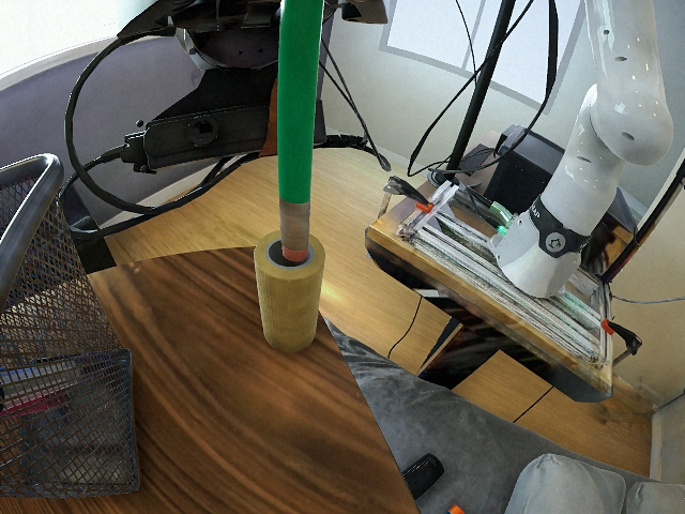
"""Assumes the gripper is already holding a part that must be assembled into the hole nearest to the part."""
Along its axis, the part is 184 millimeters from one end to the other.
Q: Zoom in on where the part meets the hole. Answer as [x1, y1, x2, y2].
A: [240, 190, 380, 330]
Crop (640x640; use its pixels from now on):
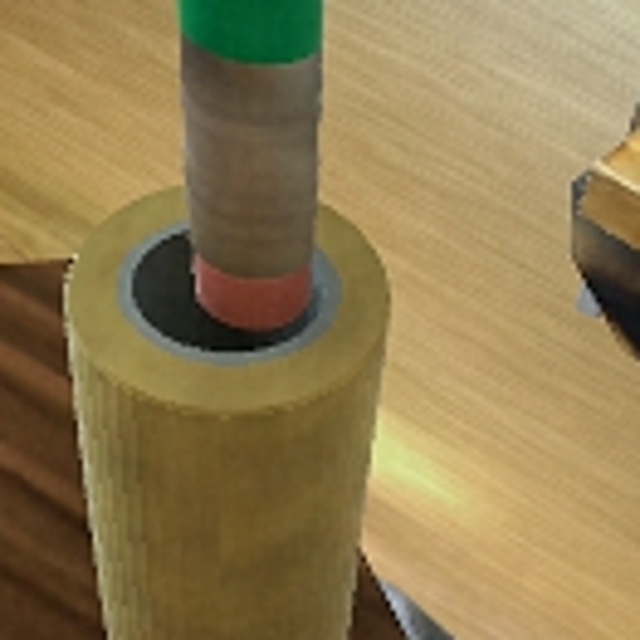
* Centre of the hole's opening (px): [228, 285]
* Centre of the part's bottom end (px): [252, 300]
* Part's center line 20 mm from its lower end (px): [254, 92]
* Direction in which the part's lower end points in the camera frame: [-0.11, 0.70, 0.70]
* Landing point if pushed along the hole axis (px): [252, 310]
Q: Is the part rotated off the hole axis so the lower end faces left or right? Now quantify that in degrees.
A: Right, 1.4 deg
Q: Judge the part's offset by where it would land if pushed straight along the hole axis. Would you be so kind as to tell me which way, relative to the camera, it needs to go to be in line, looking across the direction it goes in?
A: Away from the camera
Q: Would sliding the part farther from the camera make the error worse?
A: No
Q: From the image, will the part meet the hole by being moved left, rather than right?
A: Yes
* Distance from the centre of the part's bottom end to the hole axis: 3.3 mm
